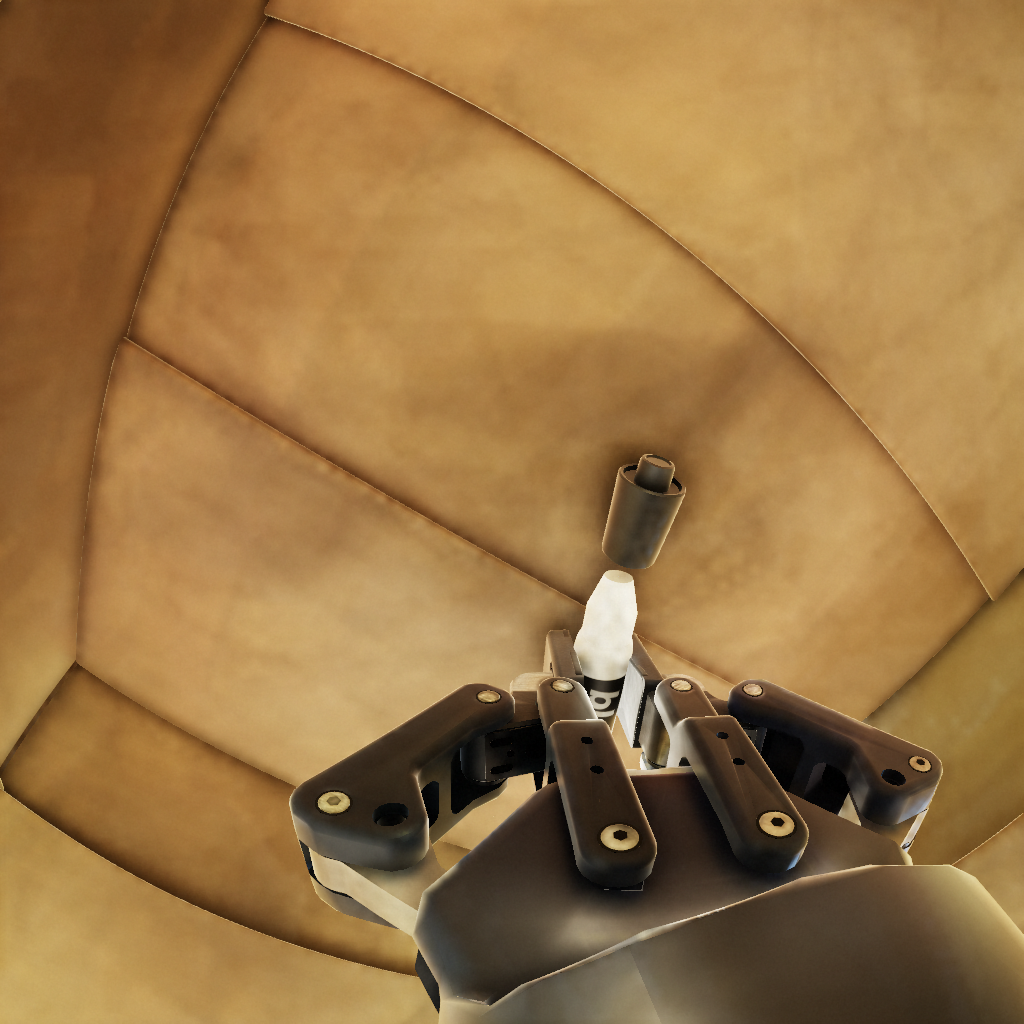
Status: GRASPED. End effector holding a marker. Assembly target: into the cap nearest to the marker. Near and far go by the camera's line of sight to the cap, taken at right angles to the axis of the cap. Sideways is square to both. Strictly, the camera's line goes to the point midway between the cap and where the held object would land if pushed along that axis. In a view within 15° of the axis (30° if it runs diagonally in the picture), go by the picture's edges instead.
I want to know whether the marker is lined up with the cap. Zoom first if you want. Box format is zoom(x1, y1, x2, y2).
zoom(530, 510, 740, 720)
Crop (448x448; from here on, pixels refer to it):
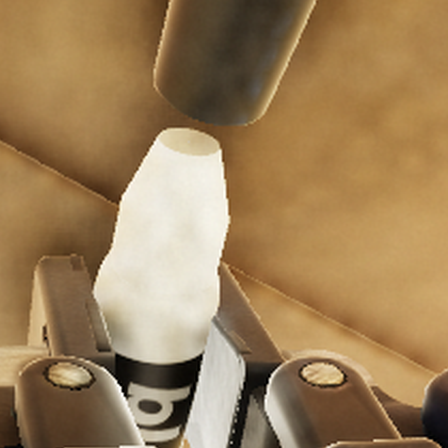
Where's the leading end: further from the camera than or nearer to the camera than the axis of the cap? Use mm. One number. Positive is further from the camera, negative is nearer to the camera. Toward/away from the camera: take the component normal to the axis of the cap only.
-5.0
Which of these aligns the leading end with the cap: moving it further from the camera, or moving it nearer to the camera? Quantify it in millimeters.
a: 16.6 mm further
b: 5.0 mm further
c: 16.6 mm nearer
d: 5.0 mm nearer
b
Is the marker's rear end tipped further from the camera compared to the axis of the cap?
No
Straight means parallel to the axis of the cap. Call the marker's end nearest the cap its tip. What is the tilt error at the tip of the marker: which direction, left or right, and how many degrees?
Left, 7.4°
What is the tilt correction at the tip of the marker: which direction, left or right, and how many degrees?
Right, 7.4°
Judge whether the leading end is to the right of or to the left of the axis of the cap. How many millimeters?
Left, 0.4 mm
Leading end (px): (189, 141)
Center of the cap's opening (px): (209, 91)
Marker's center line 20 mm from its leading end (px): (161, 274)
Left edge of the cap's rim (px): (156, 72)
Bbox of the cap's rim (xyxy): [154, 60, 263, 124]
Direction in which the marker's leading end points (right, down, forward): [0.10, -0.94, -0.32]
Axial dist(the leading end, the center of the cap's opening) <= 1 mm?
No
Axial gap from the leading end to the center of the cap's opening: 5.1 mm
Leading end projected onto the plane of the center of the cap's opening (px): (200, 109)
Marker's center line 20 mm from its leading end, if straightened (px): (147, 258)
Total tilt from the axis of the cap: 10.9 degrees
